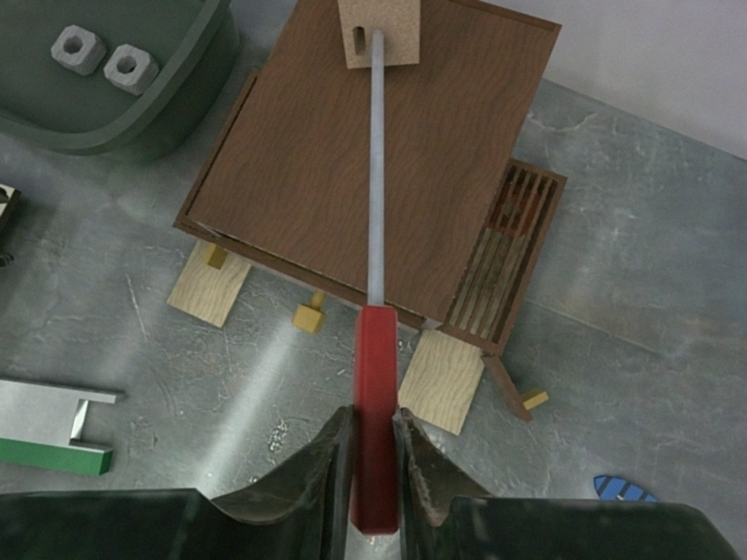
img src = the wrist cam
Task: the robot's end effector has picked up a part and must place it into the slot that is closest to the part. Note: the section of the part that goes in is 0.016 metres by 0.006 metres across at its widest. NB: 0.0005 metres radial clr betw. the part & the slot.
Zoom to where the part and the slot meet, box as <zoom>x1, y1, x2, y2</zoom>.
<zoom>320, 10, 420, 110</zoom>
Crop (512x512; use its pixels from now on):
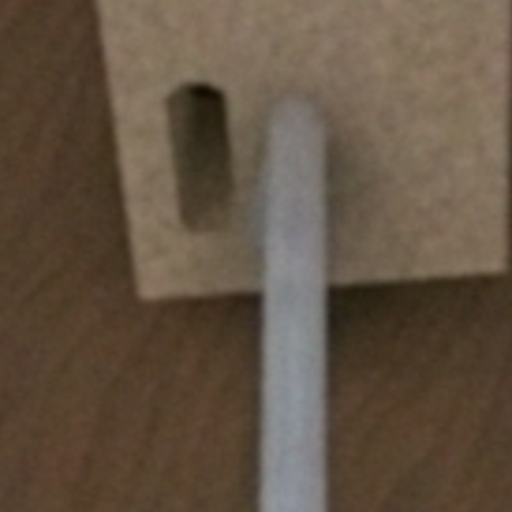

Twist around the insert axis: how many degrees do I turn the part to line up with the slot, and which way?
17°, counterclockwise

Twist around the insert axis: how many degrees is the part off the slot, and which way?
17°, clockwise

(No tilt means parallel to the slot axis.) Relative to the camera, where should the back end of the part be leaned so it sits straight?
Toward the camera

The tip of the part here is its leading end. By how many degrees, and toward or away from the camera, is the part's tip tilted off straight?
6 degrees, toward the camera.

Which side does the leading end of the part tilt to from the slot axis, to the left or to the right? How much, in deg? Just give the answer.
0°

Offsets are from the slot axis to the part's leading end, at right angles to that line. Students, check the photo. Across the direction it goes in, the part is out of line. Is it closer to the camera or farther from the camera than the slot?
Closer

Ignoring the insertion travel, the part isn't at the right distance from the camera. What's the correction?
Move it farther from the camera.

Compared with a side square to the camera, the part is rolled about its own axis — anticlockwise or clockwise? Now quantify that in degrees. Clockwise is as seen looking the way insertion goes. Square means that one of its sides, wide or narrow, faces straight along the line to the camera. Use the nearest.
clockwise, 12°

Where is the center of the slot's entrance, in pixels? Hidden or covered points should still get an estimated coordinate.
(202, 160)

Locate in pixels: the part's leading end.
(286, 167)

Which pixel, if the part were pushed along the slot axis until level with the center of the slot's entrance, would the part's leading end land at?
(286, 153)

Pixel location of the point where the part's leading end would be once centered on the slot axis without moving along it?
(201, 174)

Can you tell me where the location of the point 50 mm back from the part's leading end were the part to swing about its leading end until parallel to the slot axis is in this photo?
(286, 438)
